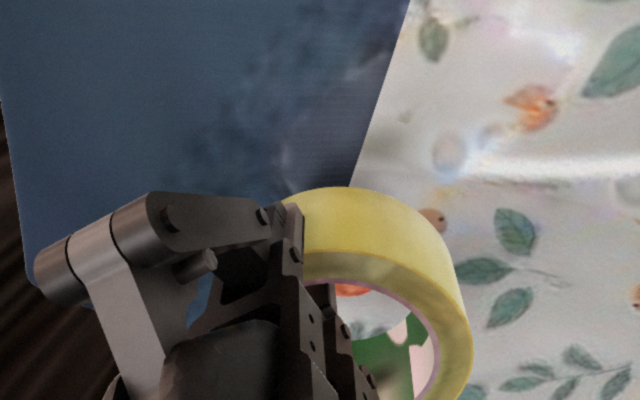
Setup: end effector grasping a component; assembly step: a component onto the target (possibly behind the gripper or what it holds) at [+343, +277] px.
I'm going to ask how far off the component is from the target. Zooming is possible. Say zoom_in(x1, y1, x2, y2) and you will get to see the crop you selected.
zoom_in(220, 100, 520, 400)
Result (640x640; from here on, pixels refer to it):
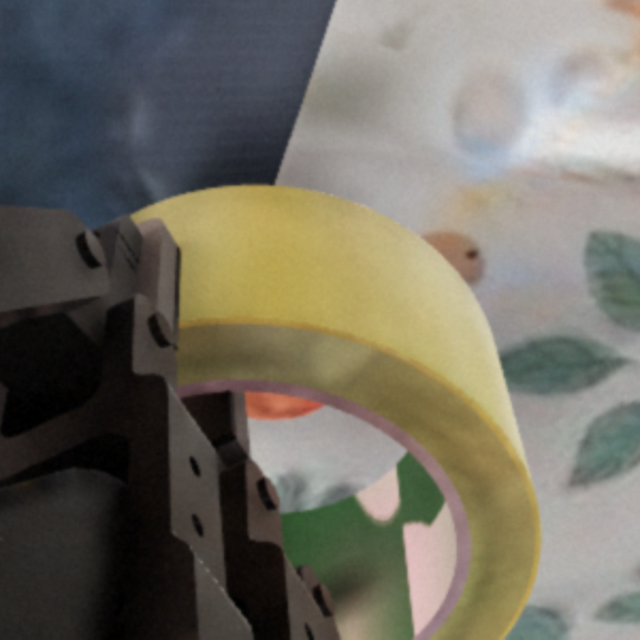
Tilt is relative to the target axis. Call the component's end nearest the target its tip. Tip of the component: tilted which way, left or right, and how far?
4° to the left
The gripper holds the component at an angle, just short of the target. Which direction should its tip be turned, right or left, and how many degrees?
Right, 4 degrees
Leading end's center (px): (260, 390)
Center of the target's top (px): (262, 378)
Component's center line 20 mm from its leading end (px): (256, 451)
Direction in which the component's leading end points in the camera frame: [0.08, -0.48, 0.88]
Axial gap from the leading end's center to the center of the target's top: 4.3 mm
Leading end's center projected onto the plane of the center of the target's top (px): (262, 379)
